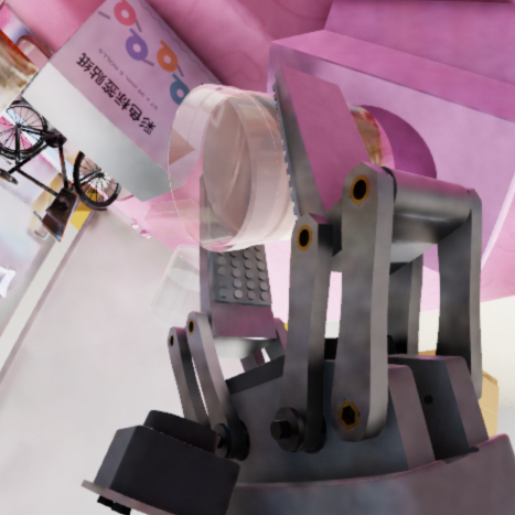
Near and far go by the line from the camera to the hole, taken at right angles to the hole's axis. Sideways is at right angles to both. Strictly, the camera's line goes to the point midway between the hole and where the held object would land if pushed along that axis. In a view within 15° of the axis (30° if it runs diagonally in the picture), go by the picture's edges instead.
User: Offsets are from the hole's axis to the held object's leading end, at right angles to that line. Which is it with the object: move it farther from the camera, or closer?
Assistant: Move it closer to the camera, 3.2 mm.

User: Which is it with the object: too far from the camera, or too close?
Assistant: Too far from the camera, 3.2 mm.

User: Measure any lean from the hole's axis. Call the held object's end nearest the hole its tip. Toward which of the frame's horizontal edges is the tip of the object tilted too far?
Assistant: Toward the bottom edge

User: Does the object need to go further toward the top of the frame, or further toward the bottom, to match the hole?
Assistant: Further toward the bottom

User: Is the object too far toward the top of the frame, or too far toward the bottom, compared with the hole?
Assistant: Too far toward the top
